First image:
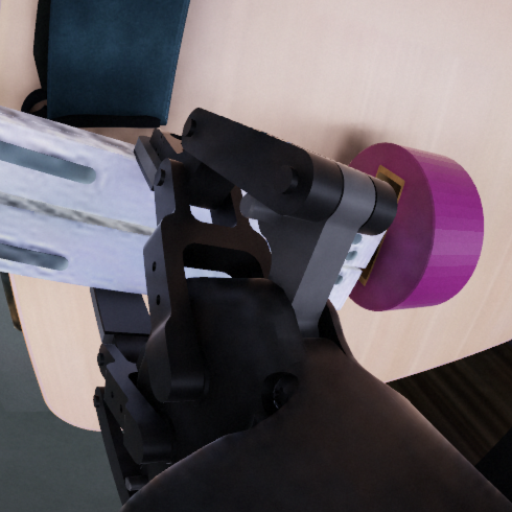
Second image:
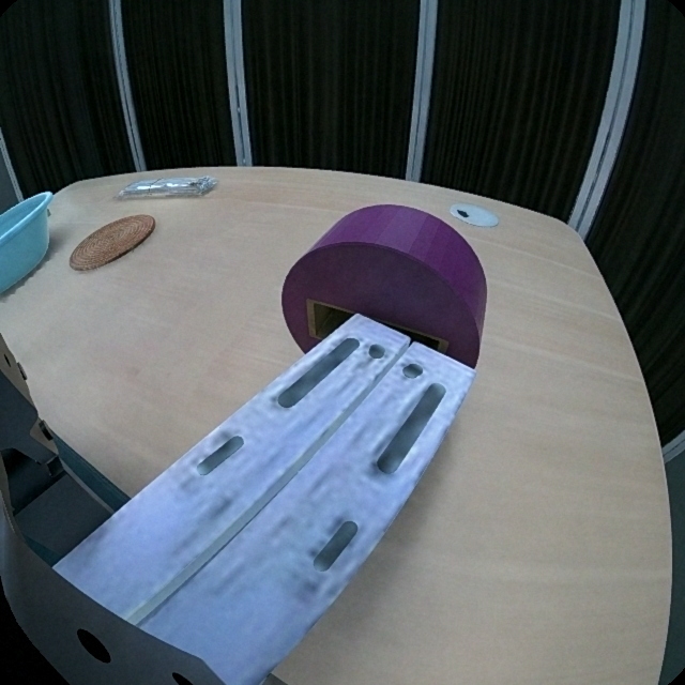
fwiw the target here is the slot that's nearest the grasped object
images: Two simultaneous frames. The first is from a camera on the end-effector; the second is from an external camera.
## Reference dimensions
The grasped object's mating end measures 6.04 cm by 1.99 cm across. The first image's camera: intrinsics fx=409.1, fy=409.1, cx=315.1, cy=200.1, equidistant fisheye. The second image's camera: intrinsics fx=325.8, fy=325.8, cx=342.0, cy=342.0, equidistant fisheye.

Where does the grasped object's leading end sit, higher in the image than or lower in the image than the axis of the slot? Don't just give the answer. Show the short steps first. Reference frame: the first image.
Leading end at (354, 263), slot at (372, 226)
Gap along the axis ≈ 11.0 mm
Pushed straight in, it lands at (368, 263)
Its miss has a component of 36.9 px toward the bottom of the picture
Scale that way ≈ 1.58 px/mm
Offset = 36.9 / 1.58 = 23.4 mm
Answer: lower
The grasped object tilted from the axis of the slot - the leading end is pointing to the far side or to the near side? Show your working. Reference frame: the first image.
If it were straight, the grasped object would be seen about 54° from end-on
It's seen about 42° from end-on
Its rear end leans 54 - 42 = 12° to the near side, so its leading end points to the far side
Answer: far side
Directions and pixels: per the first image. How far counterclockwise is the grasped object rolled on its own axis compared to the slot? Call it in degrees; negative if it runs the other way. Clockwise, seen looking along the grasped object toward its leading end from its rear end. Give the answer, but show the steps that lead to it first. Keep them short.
Across its leading end, its midline runs from (331, 301) to (378, 221)
Matched to the slot, that would run from (332, 301) to (377, 221)
So it's rolled about 1° clockwise
Answer: -1
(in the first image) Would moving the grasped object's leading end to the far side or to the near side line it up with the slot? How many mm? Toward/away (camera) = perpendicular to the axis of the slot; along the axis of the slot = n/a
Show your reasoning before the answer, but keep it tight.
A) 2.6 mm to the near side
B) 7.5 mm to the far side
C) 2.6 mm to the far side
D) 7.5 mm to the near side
The first image: leading end at (354, 263), slot at (372, 226)
The second image: leading end at (411, 355), slot at (372, 338)
Let g be the gap along the axis, d the offset away from the first image's camera, and s the offset downward in the first image
s ≈ 23.4 mm
In the first image it looks 9.6 mm out along the axis: 0.79 g + 0.61 d - 0.04 s = 9.6
In the second image it looks 19.1 mm across the axis (right is positive): 0.68 d + 0.74 s = 19.1
Solving: g = 11.3 mm, d = 2.6 mm
Answer: A
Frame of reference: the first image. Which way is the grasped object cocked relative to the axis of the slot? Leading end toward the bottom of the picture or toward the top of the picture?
down
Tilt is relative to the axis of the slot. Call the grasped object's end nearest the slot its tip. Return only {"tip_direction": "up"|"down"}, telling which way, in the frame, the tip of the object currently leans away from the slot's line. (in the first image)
{"tip_direction": "down"}
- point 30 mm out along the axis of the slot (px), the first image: (332, 223)
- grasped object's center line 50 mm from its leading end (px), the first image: (293, 252)
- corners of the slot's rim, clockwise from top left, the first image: (379, 171), (402, 186), (365, 280), (347, 260)
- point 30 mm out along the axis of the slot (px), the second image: (349, 382)
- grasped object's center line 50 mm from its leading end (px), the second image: (349, 429)
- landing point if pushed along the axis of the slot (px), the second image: (417, 339)
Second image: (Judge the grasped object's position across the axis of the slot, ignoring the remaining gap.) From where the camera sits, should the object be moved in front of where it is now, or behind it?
behind
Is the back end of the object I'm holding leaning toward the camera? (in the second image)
Yes.
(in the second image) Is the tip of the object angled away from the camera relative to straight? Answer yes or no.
yes
